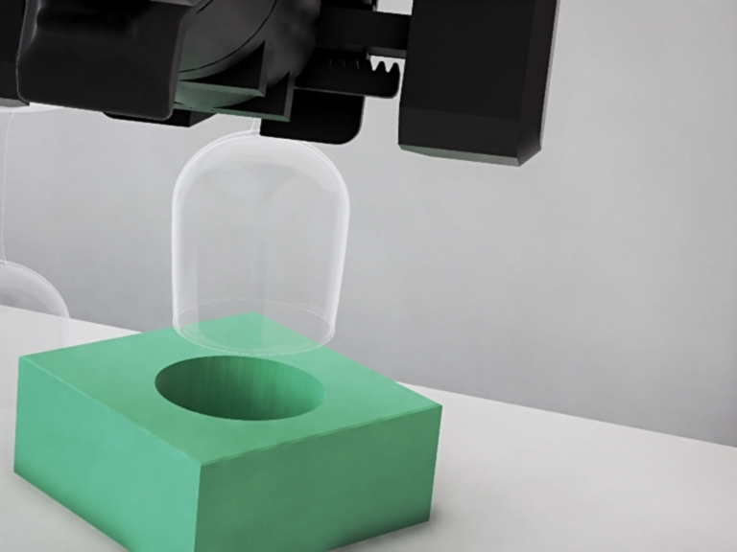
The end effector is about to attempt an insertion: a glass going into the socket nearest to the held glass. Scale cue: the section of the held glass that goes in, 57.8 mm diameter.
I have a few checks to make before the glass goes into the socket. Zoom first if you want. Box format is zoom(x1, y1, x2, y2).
zoom(60, 80, 450, 470)
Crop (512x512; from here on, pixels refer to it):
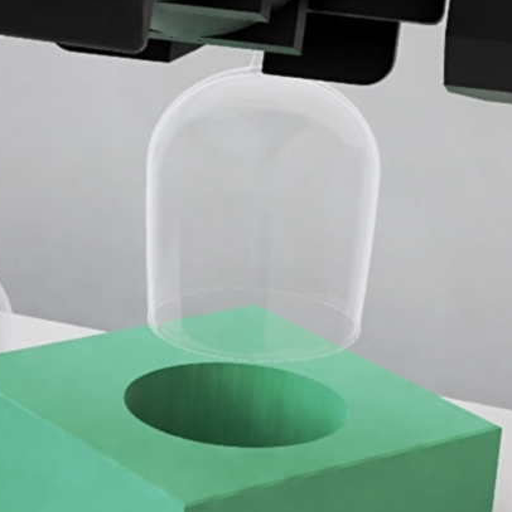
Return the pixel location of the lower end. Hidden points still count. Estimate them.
(254, 325)
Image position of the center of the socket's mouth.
(236, 403)
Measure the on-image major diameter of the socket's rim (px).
226
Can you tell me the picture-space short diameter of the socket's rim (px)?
83
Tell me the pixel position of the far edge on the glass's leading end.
(256, 289)
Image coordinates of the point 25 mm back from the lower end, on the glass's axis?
(260, 232)
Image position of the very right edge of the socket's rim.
(349, 412)
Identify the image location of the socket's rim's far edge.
(240, 363)
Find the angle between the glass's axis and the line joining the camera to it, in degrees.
69.6
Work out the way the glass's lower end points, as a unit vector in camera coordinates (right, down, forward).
[-0.08, 0.94, 0.32]
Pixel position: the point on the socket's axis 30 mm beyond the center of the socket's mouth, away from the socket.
(245, 295)
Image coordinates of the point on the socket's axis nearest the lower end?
(244, 318)
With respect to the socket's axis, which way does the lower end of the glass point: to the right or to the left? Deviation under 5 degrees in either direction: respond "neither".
neither
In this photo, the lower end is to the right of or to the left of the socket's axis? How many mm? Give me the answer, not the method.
2.7 mm right
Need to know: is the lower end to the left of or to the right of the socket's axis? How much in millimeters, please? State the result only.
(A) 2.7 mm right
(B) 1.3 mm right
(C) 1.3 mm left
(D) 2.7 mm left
A
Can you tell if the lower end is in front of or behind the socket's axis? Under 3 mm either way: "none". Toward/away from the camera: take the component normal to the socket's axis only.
in front
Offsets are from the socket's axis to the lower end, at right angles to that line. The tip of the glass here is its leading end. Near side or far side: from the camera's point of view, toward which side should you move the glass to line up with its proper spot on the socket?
Far side
